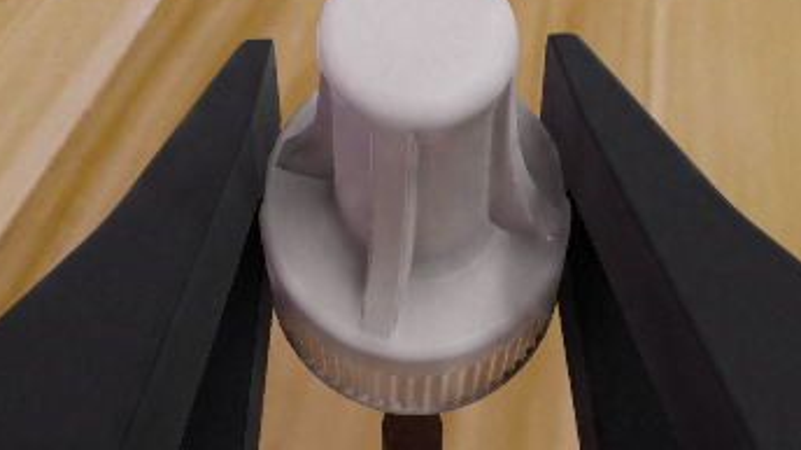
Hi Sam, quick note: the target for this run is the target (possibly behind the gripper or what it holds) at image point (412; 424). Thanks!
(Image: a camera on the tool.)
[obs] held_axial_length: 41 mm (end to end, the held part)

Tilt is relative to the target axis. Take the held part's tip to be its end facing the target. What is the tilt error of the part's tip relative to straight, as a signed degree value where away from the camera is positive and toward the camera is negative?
+16°

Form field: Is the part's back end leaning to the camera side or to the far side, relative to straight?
The back end leans 16° to the camera side.

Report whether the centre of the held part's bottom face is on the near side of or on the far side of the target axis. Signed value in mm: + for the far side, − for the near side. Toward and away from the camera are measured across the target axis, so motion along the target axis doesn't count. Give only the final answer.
-1.7
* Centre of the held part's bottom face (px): x=413, y=251
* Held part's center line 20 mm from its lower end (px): x=415, y=157
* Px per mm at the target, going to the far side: 8.6
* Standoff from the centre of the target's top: 32.4 mm
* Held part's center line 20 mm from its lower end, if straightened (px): x=415, y=105
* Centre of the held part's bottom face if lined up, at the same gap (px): x=414, y=236
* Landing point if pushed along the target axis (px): x=411, y=440
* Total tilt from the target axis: 16 degrees
